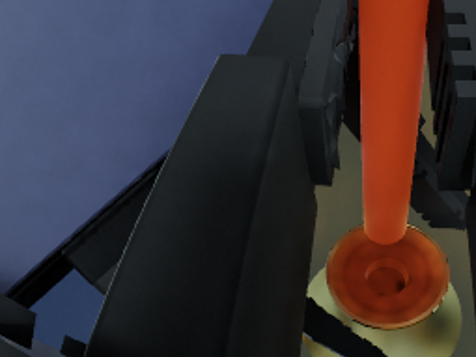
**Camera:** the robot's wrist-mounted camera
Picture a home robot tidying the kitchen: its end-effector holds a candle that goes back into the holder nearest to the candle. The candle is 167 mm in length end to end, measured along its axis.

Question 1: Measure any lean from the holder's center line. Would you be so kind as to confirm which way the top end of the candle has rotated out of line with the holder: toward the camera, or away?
Away
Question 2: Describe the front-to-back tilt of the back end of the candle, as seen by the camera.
Leaning away from the camera
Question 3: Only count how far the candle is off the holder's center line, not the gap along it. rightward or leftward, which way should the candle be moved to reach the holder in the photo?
rightward
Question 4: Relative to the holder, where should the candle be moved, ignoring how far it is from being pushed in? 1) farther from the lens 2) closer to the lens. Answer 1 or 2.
2
